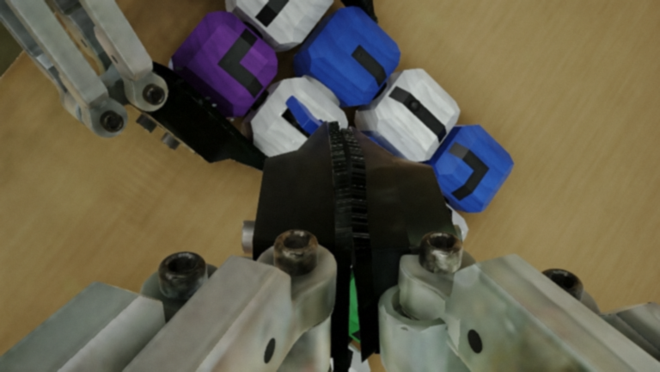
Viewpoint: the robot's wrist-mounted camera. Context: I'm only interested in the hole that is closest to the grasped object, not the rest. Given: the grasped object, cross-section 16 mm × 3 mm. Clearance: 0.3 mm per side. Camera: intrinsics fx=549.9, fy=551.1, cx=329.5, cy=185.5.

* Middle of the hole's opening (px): [304, 127]
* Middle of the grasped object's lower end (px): [307, 113]
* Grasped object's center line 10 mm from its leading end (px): [316, 125]
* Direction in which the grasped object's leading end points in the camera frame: [-0.27, -0.42, 0.86]
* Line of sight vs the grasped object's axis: 23°
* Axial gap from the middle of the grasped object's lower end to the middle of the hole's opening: 3.12 cm
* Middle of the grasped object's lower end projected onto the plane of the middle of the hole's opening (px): [280, 117]
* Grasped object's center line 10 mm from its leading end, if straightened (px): [318, 112]
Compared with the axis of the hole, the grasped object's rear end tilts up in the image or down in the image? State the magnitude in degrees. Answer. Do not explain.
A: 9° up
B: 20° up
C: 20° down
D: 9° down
C
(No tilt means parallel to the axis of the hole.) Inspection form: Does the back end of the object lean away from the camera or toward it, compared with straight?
The back end leans 4° toward the camera.
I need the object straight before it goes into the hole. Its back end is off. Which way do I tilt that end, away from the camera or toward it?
Away from the camera.
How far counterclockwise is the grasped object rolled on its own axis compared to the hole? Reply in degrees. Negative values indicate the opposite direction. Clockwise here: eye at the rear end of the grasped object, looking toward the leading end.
2
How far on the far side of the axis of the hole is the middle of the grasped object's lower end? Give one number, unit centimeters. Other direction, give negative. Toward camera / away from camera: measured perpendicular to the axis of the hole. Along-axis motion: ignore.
-0.78
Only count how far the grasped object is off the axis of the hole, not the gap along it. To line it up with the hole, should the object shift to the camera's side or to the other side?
the other side
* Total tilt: 20°
